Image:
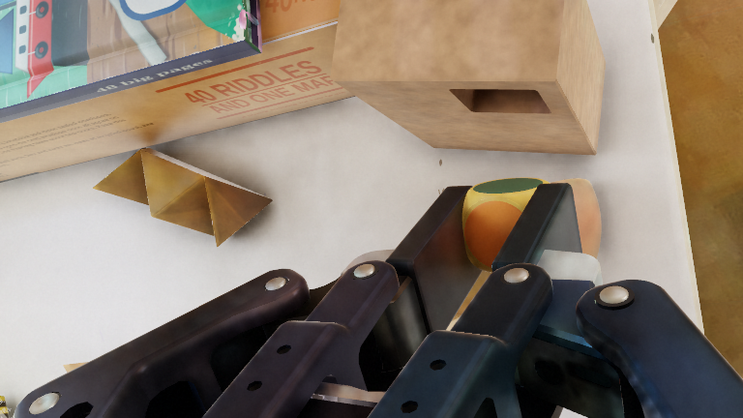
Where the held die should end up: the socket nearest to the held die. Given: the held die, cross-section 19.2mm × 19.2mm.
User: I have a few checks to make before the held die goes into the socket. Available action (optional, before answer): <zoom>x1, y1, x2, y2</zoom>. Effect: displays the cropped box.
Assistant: <zoom>430, 50, 640, 260</zoom>
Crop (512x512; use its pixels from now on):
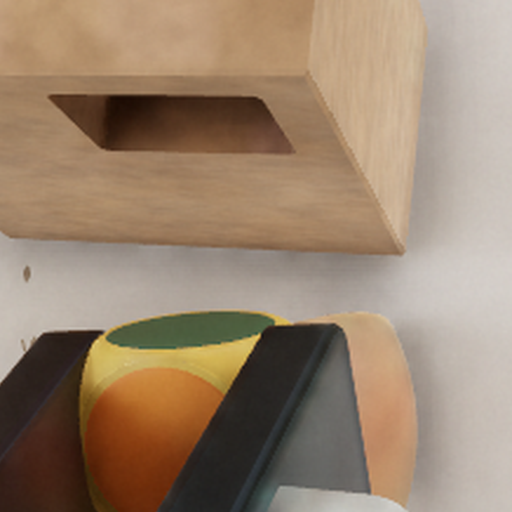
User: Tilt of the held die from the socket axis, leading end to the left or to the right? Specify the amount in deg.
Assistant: left, 11°
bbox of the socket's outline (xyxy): [43, 94, 298, 155]
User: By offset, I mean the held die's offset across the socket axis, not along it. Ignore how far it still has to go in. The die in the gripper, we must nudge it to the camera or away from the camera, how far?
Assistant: To the camera, 4 mm.
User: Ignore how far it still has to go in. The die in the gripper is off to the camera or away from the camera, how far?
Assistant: Away from the camera, 4 mm.
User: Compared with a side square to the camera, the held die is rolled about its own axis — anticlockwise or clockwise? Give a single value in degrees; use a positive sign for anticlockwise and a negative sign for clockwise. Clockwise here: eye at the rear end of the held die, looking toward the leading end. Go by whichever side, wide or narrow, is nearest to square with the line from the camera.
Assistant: +19
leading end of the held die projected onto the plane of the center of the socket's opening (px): [211, 139]
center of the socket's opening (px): [174, 125]
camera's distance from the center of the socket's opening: 16.9 cm
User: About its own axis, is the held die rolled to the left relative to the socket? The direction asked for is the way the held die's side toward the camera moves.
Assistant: yes
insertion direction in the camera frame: [0.13, -0.99, 0.09]
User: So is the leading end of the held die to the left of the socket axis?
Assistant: no
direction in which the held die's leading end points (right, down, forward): [-0.13, -0.97, -0.22]
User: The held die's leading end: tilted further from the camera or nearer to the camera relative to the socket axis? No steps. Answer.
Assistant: nearer
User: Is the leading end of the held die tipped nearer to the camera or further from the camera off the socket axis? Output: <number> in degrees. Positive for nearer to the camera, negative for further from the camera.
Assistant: +20
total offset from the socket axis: 5 mm
